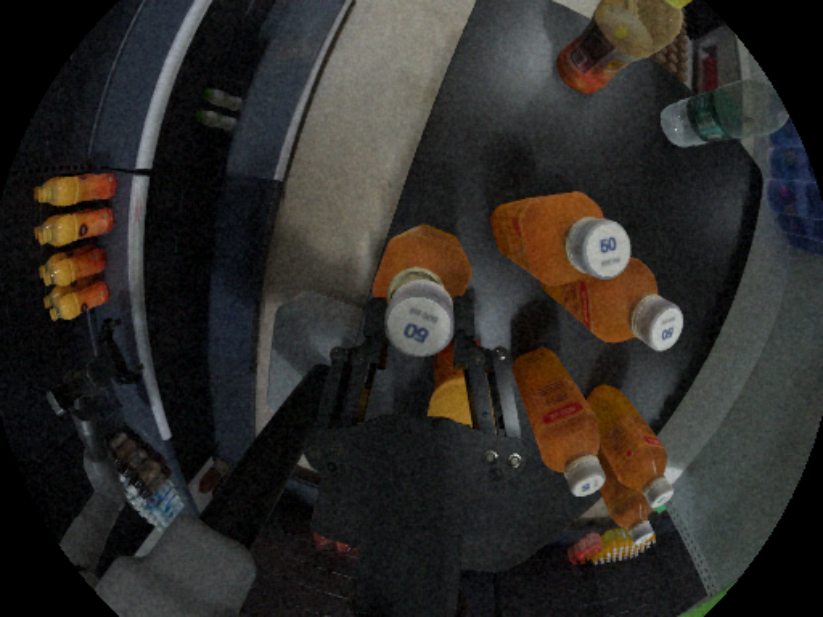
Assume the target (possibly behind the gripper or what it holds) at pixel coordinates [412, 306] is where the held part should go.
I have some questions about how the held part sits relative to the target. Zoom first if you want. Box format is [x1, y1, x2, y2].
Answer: [330, 230, 500, 400]
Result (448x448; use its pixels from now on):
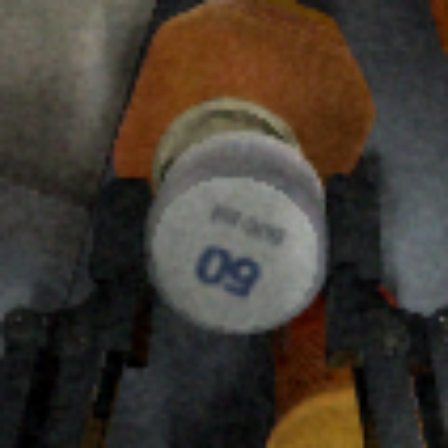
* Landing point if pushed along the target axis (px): [243, 207]
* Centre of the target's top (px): [219, 201]
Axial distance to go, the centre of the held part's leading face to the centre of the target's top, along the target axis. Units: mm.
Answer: Hard to tell at this size: roughly 0 to 11 mm. A closer look would settle it.
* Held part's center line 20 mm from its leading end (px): [235, 254]
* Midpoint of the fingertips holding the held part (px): [239, 188]
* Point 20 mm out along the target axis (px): [207, 237]
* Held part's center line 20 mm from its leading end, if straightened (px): [233, 251]
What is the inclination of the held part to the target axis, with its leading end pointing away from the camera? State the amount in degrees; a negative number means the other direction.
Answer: -1.4
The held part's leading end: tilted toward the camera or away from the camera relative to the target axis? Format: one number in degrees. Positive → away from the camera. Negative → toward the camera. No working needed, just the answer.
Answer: -1.4
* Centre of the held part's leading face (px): [242, 212]
